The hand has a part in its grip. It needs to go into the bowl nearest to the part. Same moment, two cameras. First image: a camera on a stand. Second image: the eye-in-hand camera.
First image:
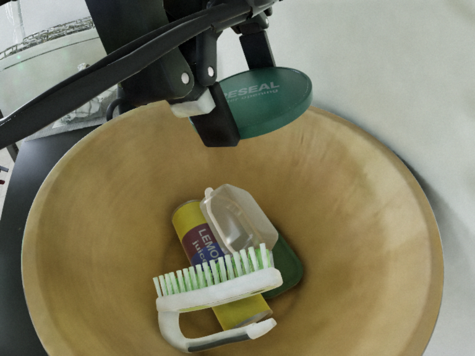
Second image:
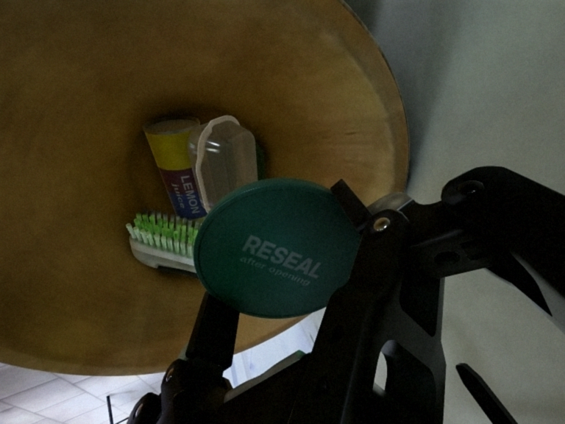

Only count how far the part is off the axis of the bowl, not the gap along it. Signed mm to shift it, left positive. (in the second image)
25.7 mm

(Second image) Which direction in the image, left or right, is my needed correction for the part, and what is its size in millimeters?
Left, 25.7 mm

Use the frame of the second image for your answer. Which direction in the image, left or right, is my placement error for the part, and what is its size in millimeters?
Right, 25.7 mm

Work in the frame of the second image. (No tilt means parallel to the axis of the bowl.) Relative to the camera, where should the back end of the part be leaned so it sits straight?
Away from the camera

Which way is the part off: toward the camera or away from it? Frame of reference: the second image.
Toward the camera, 27.0 mm.

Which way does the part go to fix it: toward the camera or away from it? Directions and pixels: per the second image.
Away from the camera, 27.0 mm.

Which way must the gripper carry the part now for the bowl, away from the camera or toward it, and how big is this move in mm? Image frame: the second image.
Away from the camera, 27.0 mm.

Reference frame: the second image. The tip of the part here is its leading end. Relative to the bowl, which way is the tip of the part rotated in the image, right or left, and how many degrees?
Right, 17 degrees

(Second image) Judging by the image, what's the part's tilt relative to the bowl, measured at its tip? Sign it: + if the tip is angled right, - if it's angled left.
17°
